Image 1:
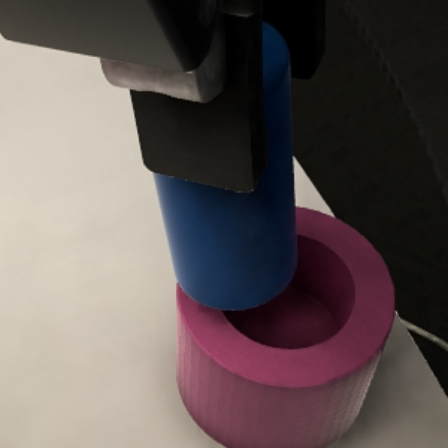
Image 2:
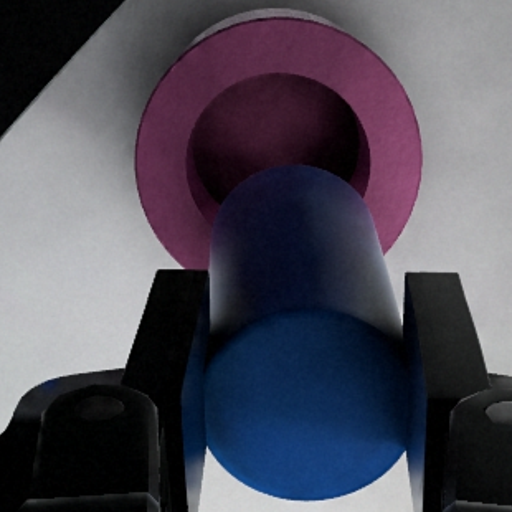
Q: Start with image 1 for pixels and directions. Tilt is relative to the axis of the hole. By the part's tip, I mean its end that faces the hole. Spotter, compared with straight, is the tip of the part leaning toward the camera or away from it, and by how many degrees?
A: Toward the camera, 2°
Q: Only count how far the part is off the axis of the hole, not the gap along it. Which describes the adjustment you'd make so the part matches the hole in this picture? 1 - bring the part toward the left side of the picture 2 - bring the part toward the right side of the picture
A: 2
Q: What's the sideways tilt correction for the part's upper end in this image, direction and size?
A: Right, 8°
